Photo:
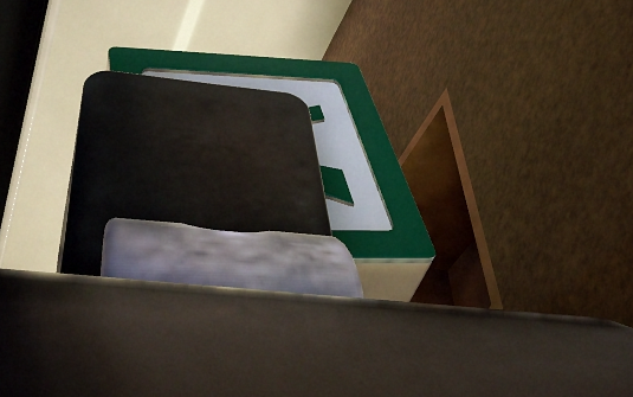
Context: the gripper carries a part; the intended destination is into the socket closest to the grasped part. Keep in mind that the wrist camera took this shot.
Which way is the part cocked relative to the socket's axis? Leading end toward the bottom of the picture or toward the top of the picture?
up
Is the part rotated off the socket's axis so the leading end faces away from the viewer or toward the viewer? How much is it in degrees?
away, 1.6 deg
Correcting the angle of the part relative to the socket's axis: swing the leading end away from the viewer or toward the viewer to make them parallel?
toward
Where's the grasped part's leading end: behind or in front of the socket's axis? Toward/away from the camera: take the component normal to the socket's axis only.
in front
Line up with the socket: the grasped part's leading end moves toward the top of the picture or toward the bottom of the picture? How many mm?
down, 2.6 mm
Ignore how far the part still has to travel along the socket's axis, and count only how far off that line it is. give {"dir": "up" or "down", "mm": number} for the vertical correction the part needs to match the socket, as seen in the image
{"dir": "down", "mm": 2.6}
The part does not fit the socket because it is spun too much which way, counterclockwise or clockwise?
counterclockwise
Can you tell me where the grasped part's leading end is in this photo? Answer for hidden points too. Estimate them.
[353, 239]
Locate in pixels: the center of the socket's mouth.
[404, 271]
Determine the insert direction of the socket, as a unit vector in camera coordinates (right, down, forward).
[0.94, 0.23, 0.25]
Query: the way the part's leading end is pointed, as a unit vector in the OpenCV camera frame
[0.96, 0.03, 0.28]
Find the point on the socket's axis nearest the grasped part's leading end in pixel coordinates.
[329, 255]
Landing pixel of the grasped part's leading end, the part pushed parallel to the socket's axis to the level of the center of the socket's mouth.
[431, 256]
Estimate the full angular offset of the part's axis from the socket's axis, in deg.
11.5 deg
